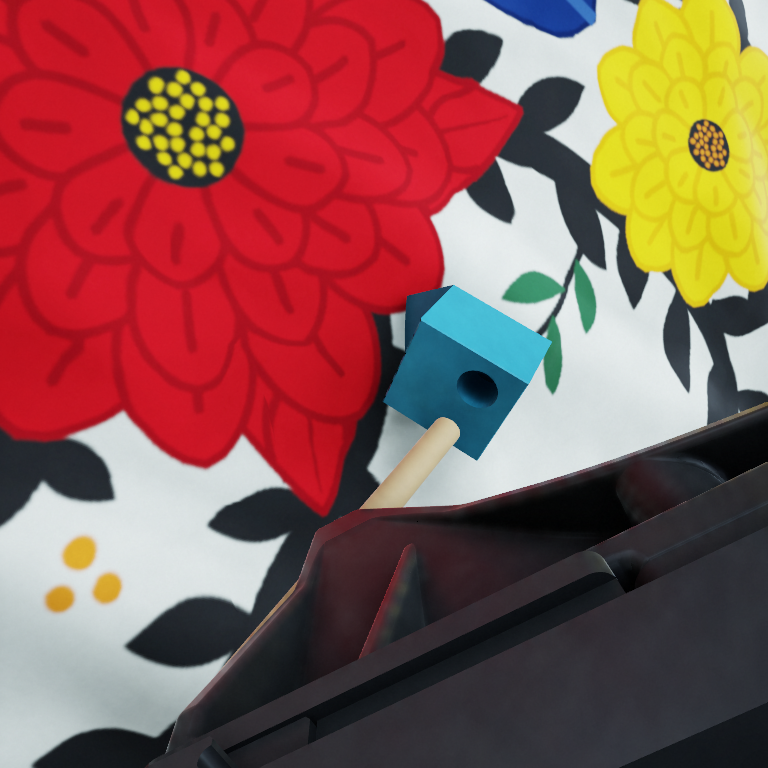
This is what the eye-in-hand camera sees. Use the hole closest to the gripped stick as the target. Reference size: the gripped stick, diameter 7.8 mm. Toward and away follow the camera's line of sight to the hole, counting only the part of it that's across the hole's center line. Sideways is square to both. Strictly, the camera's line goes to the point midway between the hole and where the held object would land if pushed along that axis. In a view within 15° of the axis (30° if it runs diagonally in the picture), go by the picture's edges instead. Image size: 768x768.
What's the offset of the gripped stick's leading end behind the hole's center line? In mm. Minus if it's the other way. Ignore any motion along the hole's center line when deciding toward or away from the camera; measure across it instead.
5
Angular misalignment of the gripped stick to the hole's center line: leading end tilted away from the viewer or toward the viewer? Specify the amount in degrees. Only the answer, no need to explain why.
10.6° toward
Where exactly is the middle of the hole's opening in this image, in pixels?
[477, 389]
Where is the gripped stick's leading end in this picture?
[448, 427]
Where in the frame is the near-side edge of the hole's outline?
[487, 374]
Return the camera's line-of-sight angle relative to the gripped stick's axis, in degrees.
51.4
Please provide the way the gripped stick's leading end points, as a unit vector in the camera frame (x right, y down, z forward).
[0.56, -0.56, 0.61]
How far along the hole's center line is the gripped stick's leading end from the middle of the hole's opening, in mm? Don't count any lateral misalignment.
15 mm
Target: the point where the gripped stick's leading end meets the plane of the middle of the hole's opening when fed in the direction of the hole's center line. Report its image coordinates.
[467, 399]
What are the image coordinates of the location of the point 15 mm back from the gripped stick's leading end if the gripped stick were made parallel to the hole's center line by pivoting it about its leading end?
[427, 459]
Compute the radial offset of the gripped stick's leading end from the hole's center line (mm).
5
